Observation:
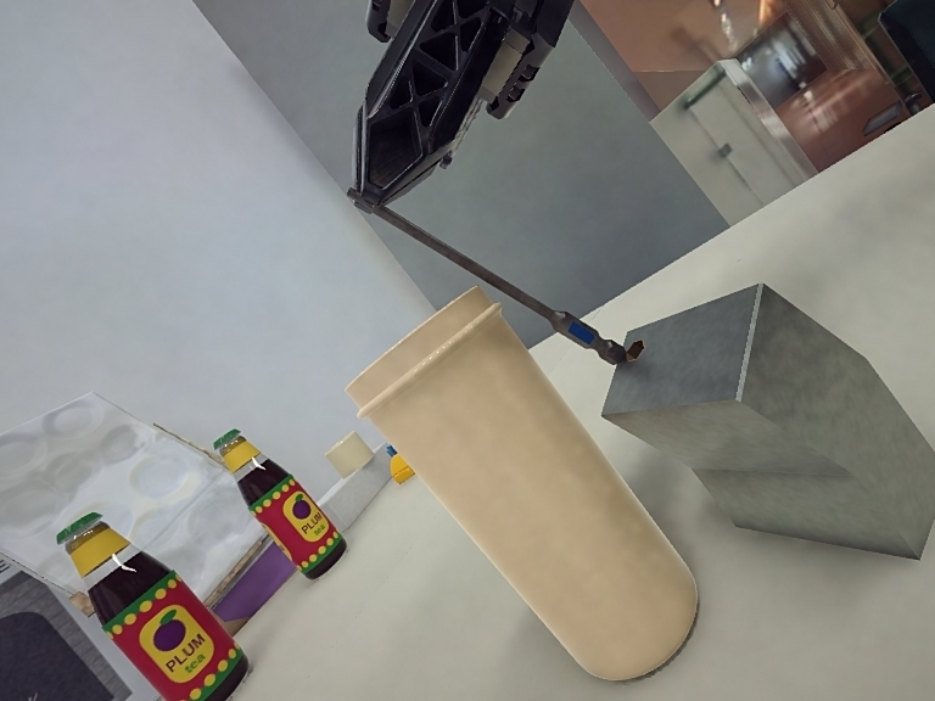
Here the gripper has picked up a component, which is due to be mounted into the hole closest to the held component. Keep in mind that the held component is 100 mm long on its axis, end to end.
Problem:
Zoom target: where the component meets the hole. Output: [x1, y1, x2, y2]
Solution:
[530, 290, 680, 440]
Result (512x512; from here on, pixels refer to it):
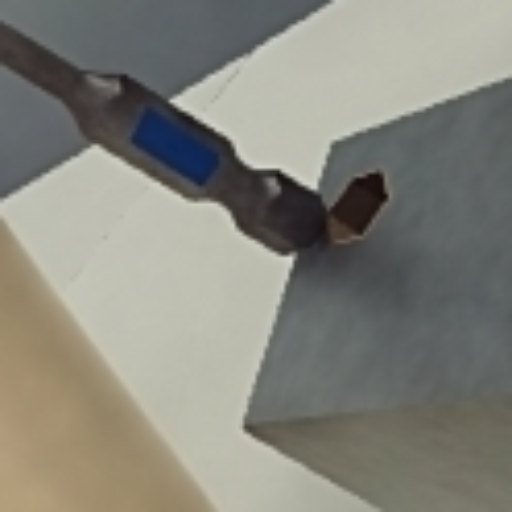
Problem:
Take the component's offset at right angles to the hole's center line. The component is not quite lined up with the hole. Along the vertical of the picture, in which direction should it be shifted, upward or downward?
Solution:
Upward
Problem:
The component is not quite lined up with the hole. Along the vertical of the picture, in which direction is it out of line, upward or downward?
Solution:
Downward
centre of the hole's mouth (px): [356, 207]
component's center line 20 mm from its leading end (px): [145, 130]
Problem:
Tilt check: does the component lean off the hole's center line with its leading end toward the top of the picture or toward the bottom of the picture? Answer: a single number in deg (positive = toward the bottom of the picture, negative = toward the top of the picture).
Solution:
0
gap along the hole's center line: 0 mm
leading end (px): [308, 230]
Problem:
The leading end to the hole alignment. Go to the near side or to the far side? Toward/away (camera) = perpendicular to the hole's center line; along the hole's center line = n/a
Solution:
near side
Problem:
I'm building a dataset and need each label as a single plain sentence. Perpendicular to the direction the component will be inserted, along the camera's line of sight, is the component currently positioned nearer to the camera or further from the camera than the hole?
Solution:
It is positioned further from the camera.
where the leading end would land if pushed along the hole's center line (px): [311, 233]
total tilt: 0 degrees
